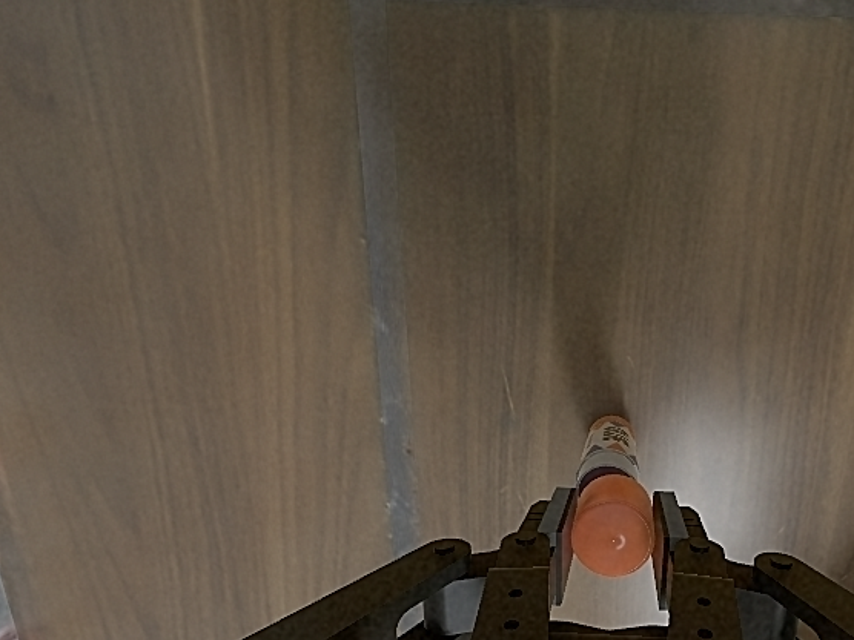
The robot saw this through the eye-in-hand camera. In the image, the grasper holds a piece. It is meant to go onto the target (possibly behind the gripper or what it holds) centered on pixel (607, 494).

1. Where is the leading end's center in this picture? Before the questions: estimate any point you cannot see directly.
[614, 510]

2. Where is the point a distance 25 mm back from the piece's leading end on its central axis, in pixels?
[612, 540]

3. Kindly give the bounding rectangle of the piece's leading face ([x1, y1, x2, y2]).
[577, 474, 652, 544]

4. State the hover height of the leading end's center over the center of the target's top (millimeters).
10.2 mm

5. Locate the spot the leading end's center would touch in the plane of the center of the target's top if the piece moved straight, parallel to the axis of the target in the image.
[615, 500]

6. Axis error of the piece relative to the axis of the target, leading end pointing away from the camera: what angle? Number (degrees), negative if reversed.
0

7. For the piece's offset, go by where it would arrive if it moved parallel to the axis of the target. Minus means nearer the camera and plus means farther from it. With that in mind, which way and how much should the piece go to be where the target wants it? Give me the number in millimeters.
-2.0 mm

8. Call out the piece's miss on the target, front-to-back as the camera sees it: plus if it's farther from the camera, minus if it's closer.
+2.0 mm
